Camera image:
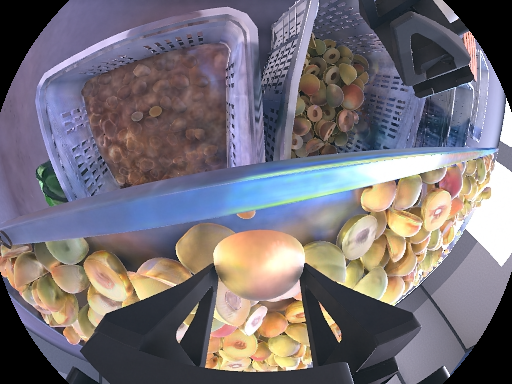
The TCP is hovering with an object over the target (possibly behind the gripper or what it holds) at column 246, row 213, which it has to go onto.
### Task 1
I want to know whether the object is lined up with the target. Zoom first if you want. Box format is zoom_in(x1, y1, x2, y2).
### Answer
zoom_in(170, 170, 330, 330)
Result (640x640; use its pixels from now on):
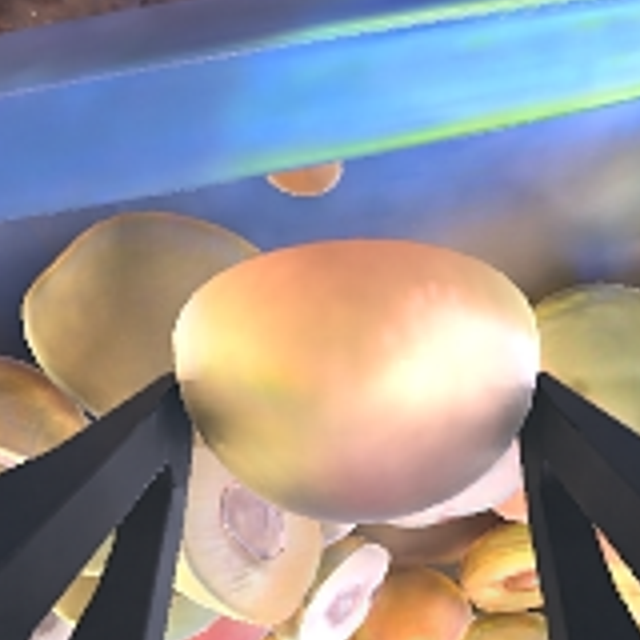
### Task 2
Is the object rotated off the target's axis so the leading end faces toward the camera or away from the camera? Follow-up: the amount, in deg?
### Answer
Toward, 2.4 degrees
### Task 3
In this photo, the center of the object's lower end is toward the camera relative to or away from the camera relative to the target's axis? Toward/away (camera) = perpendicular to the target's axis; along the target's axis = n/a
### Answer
Toward
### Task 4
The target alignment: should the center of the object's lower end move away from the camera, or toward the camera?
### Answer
Away
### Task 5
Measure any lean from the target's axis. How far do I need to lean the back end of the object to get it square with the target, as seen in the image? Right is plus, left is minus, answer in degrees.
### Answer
14.8°
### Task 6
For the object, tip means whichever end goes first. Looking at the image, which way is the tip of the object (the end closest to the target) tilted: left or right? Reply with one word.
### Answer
right
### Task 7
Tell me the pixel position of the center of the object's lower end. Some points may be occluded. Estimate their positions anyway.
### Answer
(358, 355)
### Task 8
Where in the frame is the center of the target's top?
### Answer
(305, 174)
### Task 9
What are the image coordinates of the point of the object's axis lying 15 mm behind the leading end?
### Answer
(359, 442)
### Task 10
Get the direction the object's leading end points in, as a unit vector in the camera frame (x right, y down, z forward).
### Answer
[0.00, -0.60, 0.80]
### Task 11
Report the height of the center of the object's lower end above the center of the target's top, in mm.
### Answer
52.3 mm
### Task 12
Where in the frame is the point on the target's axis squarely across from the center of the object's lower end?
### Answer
(372, 369)
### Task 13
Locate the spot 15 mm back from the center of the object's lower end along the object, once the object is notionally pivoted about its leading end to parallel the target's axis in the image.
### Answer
(385, 434)
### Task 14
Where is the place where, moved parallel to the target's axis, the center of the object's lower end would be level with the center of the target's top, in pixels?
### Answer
(292, 159)
